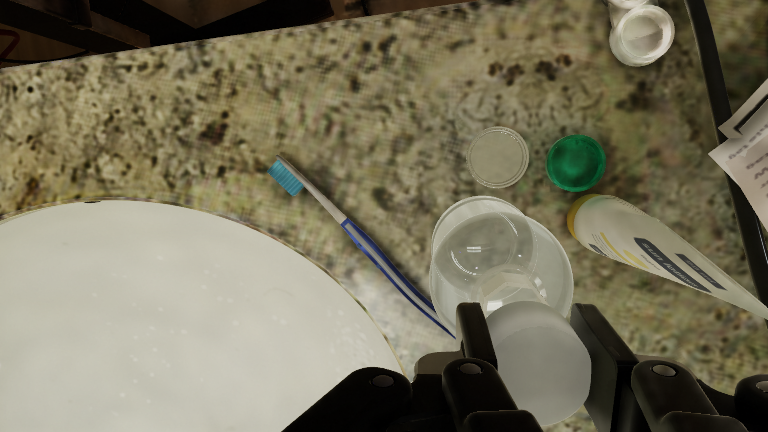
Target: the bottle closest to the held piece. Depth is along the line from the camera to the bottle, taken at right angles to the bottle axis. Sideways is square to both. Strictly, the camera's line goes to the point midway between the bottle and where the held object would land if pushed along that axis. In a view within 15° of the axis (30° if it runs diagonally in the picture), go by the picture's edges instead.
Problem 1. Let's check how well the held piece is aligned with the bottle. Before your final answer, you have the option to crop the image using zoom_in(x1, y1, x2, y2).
zoom_in(440, 222, 650, 432)
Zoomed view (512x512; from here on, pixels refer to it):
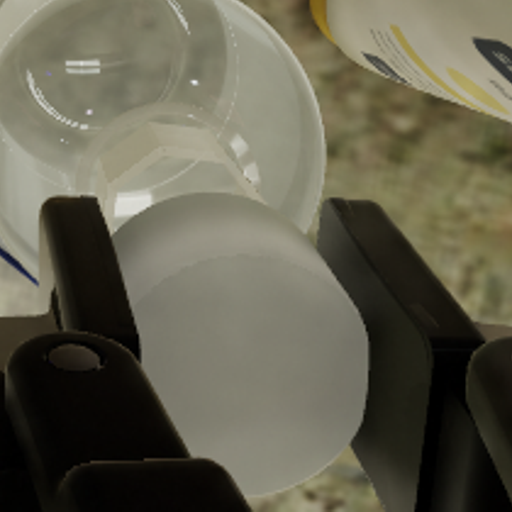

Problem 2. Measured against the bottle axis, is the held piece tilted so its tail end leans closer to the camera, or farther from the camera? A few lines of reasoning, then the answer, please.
Leading end at x=205, y=307
10 mm back along its center line: x=223, y=345
If it were straight, that would be at x=218, y=338
The difference has a component of 8.7 px farther from the camera
At about 8.83 px/mm, that's 8.7 / 8.83 = 1.0 mm
Its tail end leans asin(1.0 / 10) = 6° that way, so its leading end points closer to the camera
Answer: Farther

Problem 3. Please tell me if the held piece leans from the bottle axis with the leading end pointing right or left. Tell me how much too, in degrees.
Left, 2 deg

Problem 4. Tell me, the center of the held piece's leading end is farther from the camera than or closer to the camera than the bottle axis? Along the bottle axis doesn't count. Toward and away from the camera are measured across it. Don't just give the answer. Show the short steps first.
Leading end at x=205, y=307, bottle at x=182, y=226
Gap along the axis ≈ 30.2 mm
Pushed straight on, it lands at x=175, y=235
Its miss has a component of 5.1 px farther from the camera
Scale that way ≈ 7.04 px/mm
Offset = 5.1 / 7.04 = 0.7 mm
Answer: Farther

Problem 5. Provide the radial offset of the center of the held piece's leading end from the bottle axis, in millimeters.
1.6 mm
